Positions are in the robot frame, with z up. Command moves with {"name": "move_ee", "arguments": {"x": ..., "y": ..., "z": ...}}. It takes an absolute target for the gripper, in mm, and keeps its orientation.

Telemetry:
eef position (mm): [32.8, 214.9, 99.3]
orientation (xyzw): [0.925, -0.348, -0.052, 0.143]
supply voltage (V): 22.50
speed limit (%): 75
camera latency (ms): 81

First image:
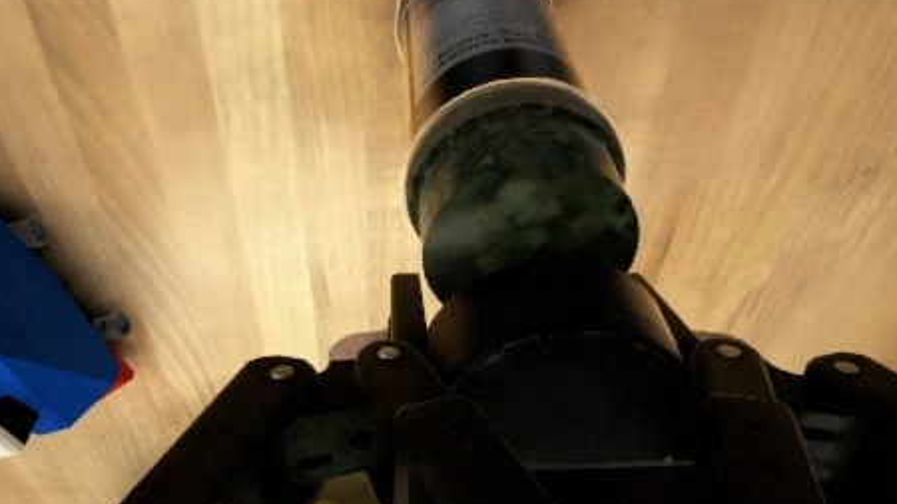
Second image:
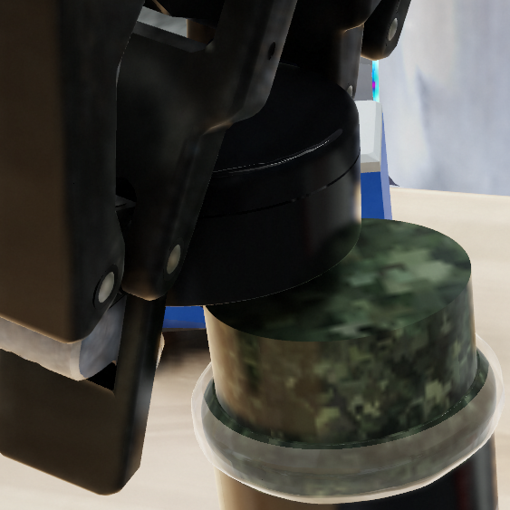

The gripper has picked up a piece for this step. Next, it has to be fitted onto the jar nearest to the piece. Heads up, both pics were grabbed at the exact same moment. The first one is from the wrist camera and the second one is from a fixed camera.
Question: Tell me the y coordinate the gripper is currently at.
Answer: 214.9 mm
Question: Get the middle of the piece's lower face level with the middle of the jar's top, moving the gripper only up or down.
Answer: {"name": "move_ee", "arguments": {"x": 32.8, "y": 214.9, "z": 91.5}}
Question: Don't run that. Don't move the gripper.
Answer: {"name": "move_ee", "arguments": {"x": 32.8, "y": 214.9, "z": 99.3}}
